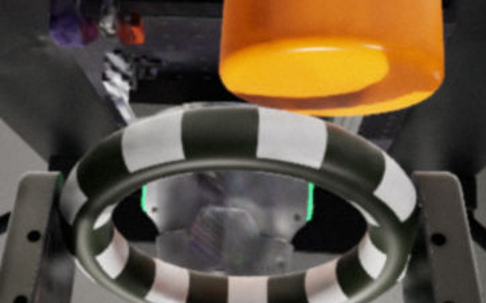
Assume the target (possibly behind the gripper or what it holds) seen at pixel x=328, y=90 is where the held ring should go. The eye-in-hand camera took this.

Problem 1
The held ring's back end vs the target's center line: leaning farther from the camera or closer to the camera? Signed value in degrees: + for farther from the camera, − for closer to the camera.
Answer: -22
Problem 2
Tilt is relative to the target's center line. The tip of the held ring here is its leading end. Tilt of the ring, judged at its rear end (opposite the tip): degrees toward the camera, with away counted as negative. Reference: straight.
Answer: 22°
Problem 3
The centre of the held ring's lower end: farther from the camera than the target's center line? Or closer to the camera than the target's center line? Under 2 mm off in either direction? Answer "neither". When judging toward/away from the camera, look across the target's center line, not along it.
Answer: closer
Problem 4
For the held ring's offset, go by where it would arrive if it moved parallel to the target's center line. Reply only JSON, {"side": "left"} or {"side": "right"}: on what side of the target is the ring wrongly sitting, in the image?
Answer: {"side": "left"}
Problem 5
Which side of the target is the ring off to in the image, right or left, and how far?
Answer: Left, 15 mm
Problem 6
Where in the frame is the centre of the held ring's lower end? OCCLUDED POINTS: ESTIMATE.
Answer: (238, 207)
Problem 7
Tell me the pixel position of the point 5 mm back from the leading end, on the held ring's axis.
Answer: (237, 232)
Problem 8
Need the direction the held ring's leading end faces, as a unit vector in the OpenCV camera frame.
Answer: [0.08, -0.75, 0.65]
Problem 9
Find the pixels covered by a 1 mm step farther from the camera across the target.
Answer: 1.8
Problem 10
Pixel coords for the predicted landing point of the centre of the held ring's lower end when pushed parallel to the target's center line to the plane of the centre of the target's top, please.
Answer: (245, 79)
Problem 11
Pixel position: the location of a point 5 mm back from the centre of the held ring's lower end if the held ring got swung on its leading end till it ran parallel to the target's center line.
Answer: (236, 236)
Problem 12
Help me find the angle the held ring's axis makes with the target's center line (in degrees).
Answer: 23
